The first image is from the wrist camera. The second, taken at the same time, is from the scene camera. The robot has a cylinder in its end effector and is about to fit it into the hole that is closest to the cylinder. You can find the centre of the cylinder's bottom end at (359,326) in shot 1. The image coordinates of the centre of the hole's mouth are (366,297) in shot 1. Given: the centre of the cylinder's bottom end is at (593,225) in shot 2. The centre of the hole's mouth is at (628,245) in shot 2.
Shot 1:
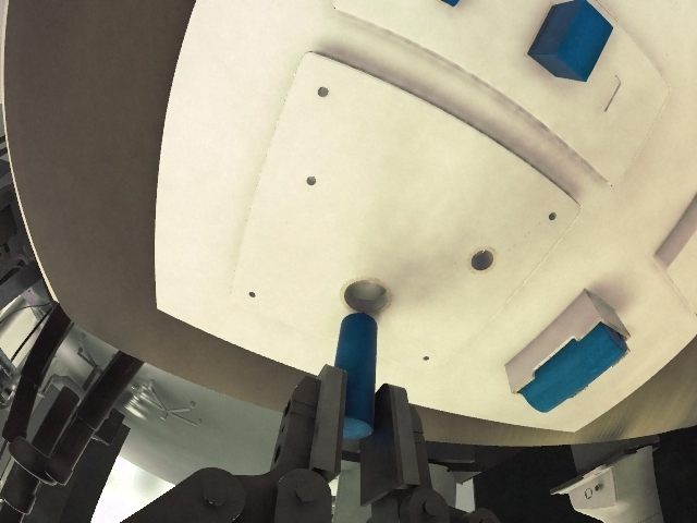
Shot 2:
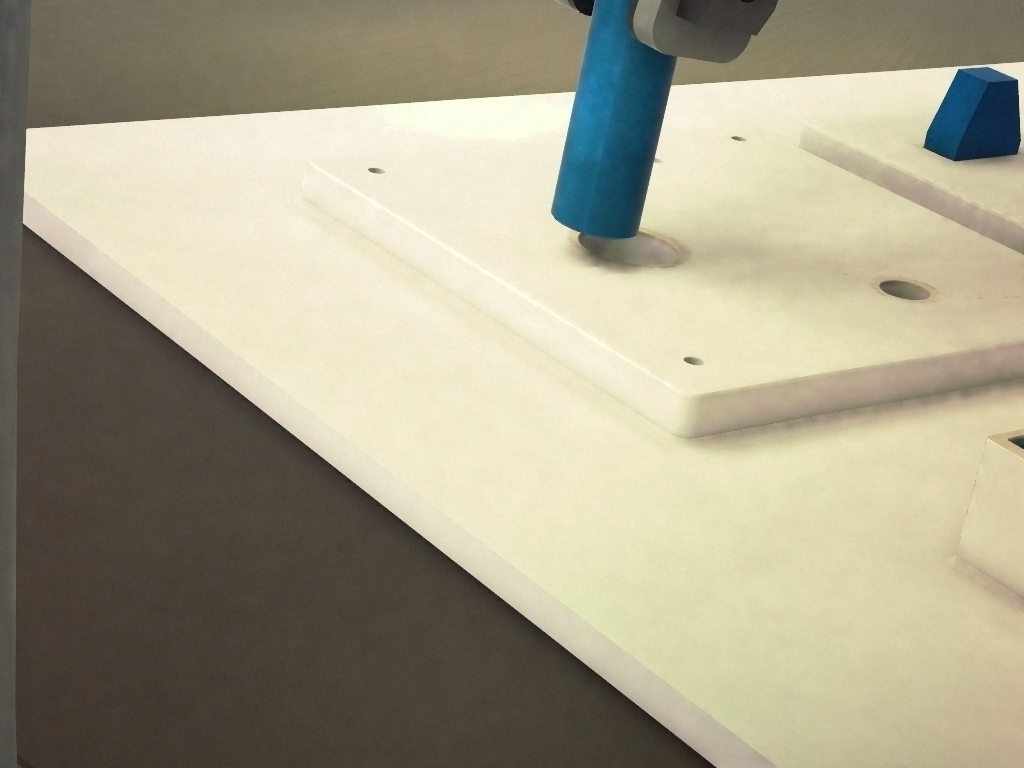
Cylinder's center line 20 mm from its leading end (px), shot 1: (355,361)
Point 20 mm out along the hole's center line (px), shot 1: (362,333)
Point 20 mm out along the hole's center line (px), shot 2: (648,137)
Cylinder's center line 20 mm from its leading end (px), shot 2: (618,113)
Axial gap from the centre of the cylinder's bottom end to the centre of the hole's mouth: 5.7 mm
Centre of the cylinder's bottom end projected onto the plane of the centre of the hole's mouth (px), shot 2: (588,256)
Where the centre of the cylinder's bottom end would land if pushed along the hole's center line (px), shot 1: (360,316)

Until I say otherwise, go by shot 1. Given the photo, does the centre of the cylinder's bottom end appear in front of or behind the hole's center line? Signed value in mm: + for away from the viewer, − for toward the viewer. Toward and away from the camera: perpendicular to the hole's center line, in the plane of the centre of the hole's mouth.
+11.6

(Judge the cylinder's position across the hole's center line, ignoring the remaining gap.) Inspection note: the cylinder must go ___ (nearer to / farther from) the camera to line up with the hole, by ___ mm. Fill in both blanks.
Nearer to, 11.6 mm

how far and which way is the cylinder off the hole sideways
1.6 mm left

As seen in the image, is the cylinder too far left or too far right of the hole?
Too far left

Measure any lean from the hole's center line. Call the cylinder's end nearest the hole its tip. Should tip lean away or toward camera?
toward
